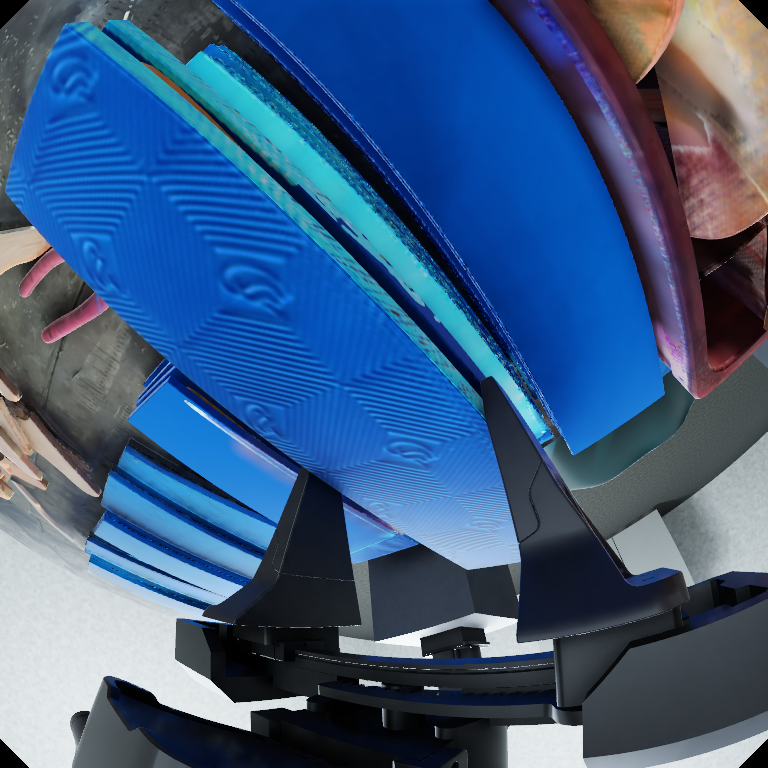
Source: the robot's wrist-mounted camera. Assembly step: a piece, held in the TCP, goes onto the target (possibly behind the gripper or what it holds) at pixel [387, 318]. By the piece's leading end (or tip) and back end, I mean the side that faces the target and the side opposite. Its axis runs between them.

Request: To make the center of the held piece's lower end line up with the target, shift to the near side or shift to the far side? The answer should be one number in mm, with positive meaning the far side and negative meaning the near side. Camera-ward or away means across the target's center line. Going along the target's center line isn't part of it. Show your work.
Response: Leading end at [395, 387], target at [387, 318]
Gap along the axis ≈ 49.0 mm
Pushed straight on, it lands at [383, 321]
Its miss has a component of 2.1 px to the far side
Scale that way ≈ 1.91 px/mm
Offset = 2.1 / 1.91 = 1.1 mm
Answer: -1.1
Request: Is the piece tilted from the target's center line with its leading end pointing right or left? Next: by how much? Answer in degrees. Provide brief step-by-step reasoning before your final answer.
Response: Leading end at [395, 387]
20 mm back along its center line: [390, 434]
If it were straight, that would be at [403, 428]
The difference has a component of 14.3 px left
At about 3.22 px/mm, that's 14.3 / 3.22 = 4.4 mm
Its back end leans asin(4.4 / 20) = 13° that way, so its leading end points right
Answer: Right, 13°
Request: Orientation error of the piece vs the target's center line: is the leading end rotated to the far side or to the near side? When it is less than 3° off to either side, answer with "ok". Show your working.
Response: Leading end at [395, 387]
20 mm back along its center line: [390, 434]
If it were straight, that would be at [403, 428]
The difference has a component of 4.8 px to the far side
At about 2.23 px/mm, that's 4.8 / 2.23 = 2.2 mm
Its back end leans asin(2.2 / 20) = 6° that way, so its leading end points to the near side
Answer: Near side
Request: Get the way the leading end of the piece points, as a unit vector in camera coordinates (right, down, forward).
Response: [0.11, -0.72, 0.68]
